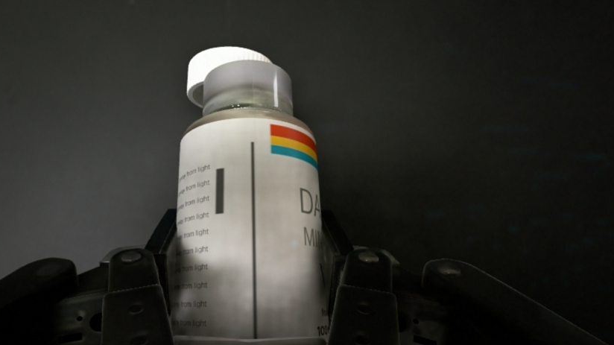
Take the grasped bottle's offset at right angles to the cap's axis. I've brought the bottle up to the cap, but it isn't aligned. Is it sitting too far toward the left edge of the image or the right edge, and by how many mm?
The right edge, 7 mm

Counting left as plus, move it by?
7 mm

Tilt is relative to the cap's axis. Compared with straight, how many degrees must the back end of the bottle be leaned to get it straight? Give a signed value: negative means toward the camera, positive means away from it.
+7°

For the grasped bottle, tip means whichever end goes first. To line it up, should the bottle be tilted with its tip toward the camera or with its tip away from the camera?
Tilt it 7° with its tip toward the camera.

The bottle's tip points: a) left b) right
a

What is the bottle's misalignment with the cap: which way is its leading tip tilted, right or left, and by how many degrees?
Left, 2 degrees

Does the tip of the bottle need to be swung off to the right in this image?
Yes.

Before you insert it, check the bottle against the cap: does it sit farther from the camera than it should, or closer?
Closer
